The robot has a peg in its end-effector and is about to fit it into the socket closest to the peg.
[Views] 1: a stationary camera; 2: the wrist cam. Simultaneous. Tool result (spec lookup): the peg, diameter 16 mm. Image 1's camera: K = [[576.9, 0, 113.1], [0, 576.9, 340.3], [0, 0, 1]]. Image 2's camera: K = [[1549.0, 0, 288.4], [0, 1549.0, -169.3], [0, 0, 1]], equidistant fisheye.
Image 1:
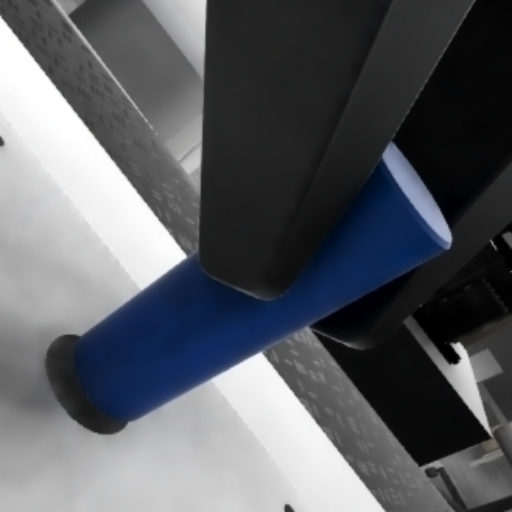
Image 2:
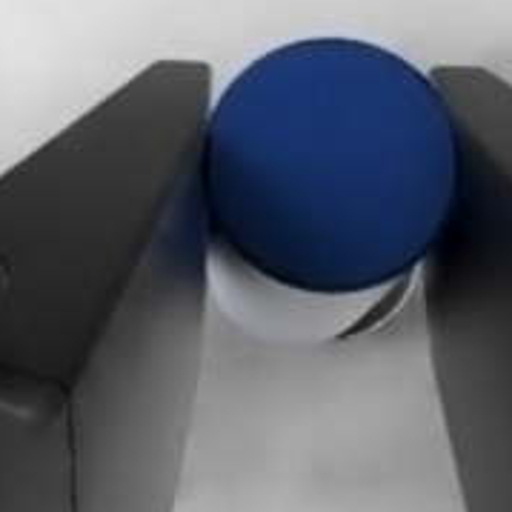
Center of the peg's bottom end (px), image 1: (112,375)
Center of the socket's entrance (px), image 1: (91,382)
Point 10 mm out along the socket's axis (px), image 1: (135,350)
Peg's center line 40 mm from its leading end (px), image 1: (335,232)
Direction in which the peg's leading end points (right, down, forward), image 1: [-0.65, 0.45, 0.61]
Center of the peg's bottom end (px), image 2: (294,260)
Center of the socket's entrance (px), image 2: (329,246)
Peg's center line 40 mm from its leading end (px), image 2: (322,187)
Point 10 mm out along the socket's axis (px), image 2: (333,239)
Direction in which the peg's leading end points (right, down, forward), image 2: [-0.04, 0.39, 0.92]
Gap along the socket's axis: 0.2 cm
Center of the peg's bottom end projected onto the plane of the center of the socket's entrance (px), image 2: (294,261)
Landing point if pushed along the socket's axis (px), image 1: (105,380)
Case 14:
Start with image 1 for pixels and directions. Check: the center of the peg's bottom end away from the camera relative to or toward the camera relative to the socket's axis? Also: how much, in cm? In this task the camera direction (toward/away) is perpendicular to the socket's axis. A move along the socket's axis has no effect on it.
Away, 0.3 cm
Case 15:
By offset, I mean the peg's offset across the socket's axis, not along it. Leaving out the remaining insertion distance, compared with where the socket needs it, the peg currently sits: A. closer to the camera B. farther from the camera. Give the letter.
B
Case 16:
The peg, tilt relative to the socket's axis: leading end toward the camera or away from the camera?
Away
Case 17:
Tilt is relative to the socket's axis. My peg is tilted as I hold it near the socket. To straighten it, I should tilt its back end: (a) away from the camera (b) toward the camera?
a
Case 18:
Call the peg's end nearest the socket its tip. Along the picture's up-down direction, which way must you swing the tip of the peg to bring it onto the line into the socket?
Downward
